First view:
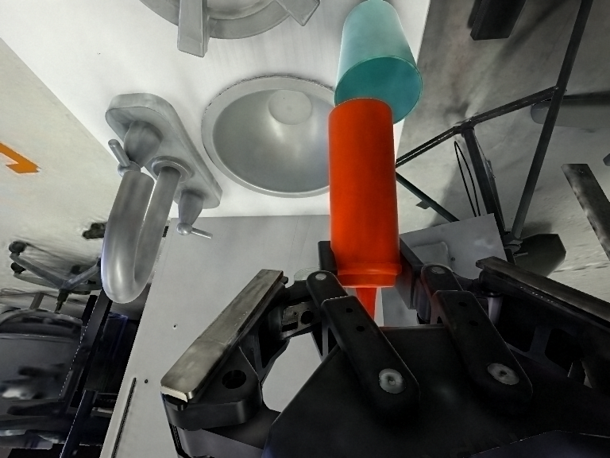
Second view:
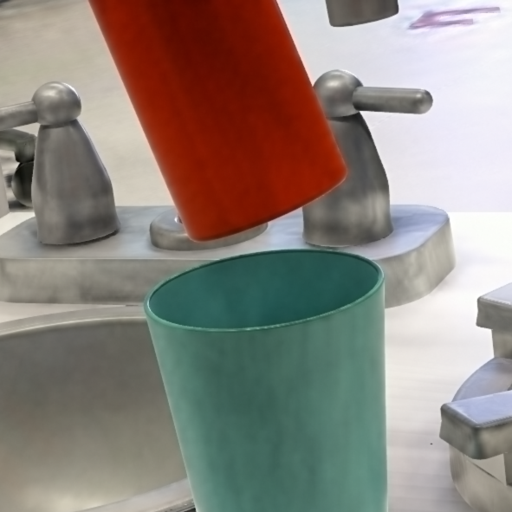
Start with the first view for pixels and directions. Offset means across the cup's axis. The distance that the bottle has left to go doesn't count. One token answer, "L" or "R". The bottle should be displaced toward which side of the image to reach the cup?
R
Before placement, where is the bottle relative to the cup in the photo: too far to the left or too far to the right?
It's too far to the left.
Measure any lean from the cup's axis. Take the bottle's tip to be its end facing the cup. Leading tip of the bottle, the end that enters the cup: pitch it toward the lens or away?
Away
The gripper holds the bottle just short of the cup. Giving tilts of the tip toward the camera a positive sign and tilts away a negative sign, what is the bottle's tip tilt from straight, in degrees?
+17°
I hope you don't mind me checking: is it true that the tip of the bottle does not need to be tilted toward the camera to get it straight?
Yes
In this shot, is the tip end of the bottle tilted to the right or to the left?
It's tilted to the right.
